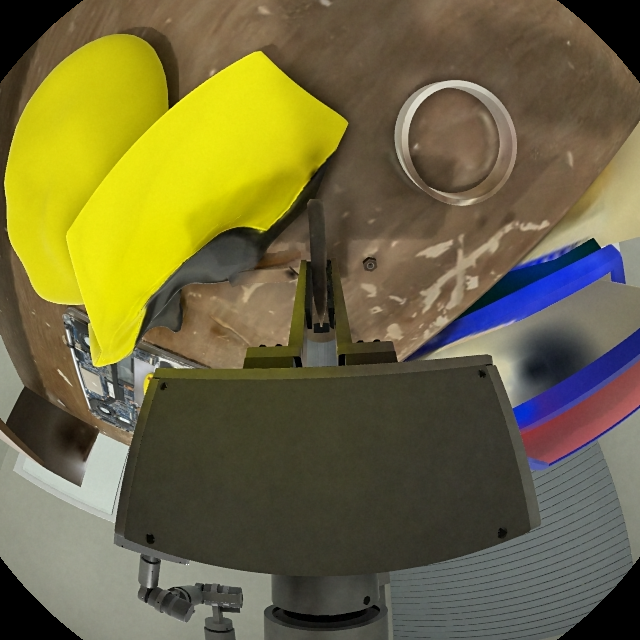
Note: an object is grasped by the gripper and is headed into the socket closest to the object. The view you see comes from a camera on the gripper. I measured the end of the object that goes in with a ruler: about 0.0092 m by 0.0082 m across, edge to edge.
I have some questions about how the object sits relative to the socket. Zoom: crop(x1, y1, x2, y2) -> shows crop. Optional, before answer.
crop(280, 270, 380, 370)
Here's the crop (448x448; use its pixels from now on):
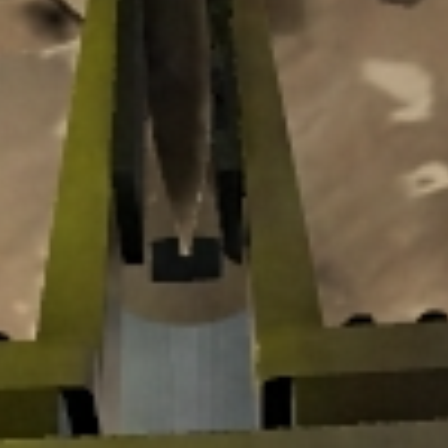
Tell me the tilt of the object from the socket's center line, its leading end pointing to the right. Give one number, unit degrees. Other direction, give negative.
1
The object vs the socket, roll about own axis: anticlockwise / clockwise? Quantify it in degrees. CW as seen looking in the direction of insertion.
Unclear from this view: somewhere between 17° clockwise and 15° anticlockwise. A closer look or another angle would help.
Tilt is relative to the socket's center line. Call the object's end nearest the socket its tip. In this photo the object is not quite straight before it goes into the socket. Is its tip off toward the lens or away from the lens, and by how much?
Away from the lens, 3°
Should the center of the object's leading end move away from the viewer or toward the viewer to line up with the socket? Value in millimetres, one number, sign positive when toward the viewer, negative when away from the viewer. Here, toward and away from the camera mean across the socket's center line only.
-0.4
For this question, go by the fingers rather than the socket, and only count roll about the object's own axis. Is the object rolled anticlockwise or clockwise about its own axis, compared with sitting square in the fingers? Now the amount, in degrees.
Unclear from this view: somewhere between 28° clockwise and 4° anticlockwise. A closer look or another angle would help.
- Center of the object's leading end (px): [189, 239]
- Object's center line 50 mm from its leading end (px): [177, 20]
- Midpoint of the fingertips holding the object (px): [176, 3]
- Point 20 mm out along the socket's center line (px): [183, 177]
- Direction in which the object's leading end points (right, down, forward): [0.04, 0.71, 0.70]
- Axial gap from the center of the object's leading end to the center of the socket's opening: 5.1 mm
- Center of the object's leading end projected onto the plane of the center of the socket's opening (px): [189, 259]
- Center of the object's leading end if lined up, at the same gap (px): [186, 238]
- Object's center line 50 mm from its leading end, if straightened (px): [182, 12]
